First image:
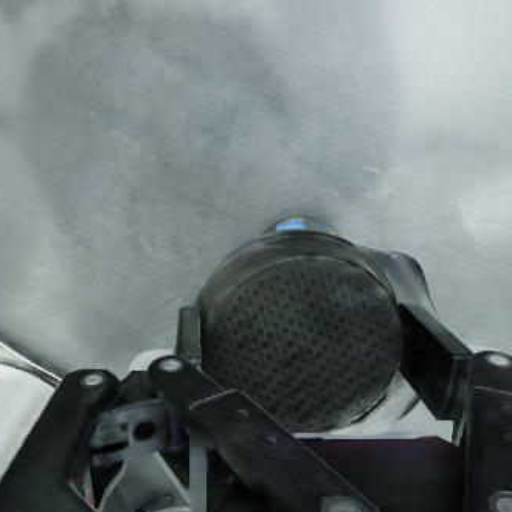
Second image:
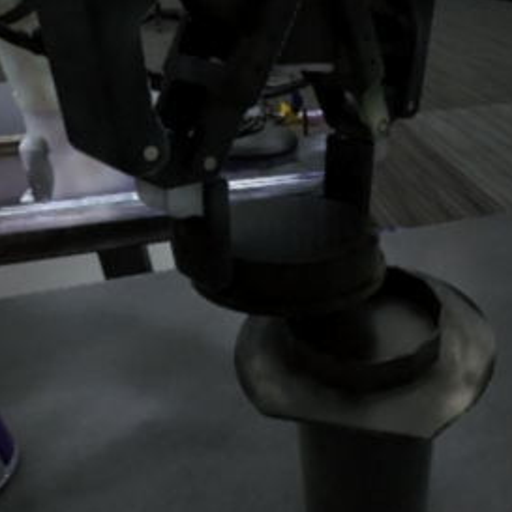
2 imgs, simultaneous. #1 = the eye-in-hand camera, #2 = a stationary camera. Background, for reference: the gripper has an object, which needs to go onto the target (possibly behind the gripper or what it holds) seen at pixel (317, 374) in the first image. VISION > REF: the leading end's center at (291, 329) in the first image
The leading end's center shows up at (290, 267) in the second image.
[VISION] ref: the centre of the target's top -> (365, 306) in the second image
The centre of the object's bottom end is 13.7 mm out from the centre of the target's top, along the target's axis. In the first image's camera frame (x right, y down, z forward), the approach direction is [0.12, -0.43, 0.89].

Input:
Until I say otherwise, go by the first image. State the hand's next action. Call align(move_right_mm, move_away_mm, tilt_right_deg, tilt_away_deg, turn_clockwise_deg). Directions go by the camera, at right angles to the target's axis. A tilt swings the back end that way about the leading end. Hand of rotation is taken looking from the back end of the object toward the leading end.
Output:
align(7.4, 29.4, -8, 1, 0)
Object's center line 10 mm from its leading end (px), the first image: (297, 342)
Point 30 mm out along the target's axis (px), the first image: (325, 421)
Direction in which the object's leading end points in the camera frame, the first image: [-0.02, -0.40, 0.92]
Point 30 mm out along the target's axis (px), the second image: (365, 241)
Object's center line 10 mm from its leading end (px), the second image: (290, 244)
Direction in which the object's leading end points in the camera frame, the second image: [-0.07, 0.92, 0.39]
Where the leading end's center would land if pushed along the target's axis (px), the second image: (292, 295)
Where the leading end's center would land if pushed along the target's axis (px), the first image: (290, 312)

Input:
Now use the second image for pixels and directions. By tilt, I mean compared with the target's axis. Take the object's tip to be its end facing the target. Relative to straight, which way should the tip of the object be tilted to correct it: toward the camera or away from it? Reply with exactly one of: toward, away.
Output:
away

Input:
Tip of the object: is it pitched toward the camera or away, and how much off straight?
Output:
Toward, 7°
